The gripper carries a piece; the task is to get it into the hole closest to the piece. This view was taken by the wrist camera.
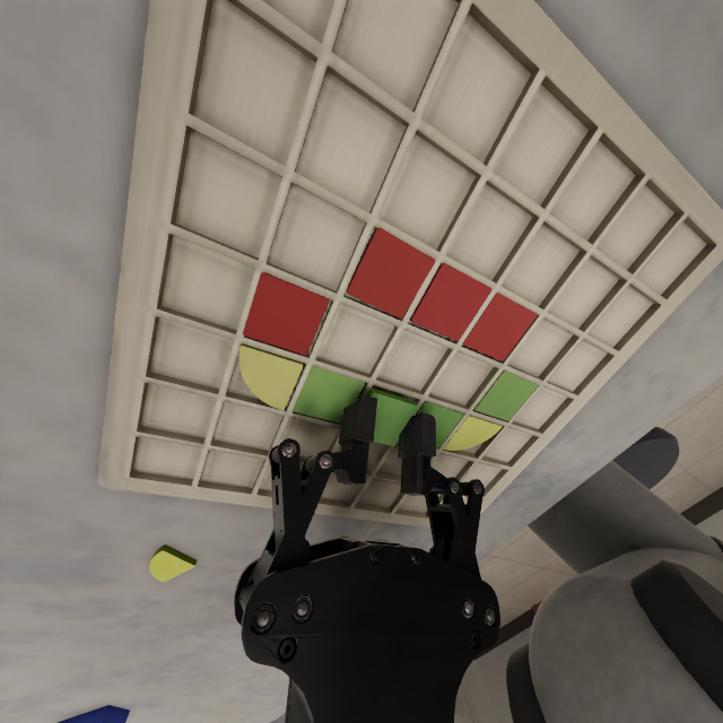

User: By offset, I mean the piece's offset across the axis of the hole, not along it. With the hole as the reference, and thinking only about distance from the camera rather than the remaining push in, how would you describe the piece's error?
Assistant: Closer to the camera than the target

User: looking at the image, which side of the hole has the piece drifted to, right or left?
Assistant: left

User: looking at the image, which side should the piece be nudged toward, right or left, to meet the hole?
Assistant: right

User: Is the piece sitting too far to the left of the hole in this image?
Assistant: Yes
